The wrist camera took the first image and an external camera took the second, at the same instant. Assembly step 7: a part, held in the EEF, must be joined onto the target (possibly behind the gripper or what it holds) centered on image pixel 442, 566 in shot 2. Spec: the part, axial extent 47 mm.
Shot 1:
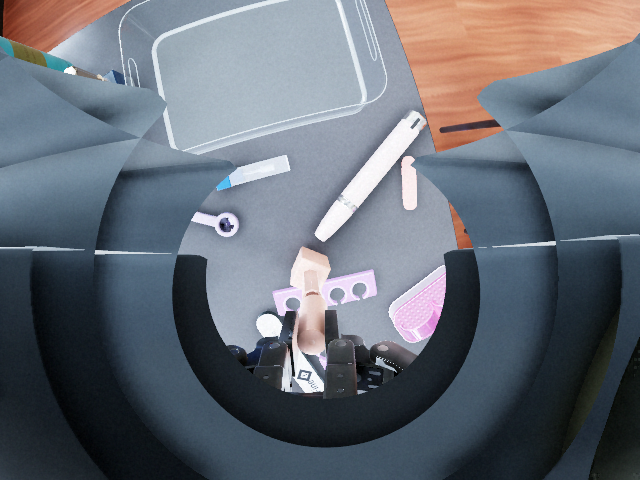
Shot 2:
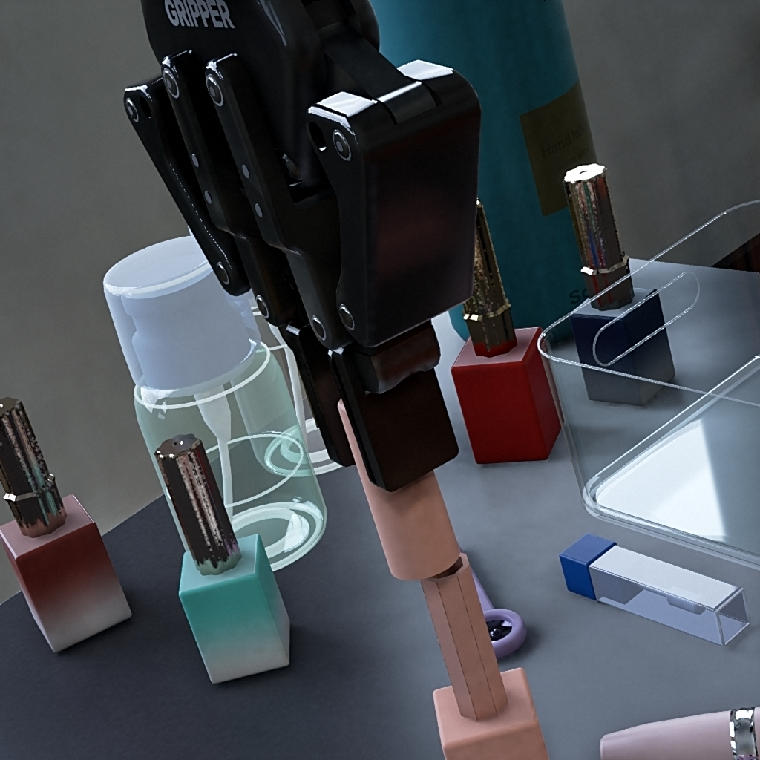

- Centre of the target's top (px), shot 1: [312, 298]
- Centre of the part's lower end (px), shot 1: [313, 306]
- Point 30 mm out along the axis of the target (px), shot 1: [314, 317]
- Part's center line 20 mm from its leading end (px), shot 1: [312, 320]
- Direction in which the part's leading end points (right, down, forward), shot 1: [0.01, -0.22, 0.97]
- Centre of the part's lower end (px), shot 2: [425, 560]
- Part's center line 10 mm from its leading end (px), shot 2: [413, 525]
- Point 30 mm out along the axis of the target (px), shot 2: [413, 464]
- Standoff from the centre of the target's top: 4.5 mm
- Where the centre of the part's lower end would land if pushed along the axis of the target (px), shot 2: [429, 575]
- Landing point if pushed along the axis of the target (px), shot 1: [313, 304]
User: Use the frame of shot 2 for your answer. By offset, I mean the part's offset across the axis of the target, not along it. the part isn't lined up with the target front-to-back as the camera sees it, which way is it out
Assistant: forward, toward the camera
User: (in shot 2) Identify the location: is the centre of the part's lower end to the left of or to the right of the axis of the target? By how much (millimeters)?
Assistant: Left, 3.8 mm
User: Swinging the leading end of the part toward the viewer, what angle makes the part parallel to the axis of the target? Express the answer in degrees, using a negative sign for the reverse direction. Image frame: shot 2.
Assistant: -3
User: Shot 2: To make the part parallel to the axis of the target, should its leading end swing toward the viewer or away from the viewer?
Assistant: Away
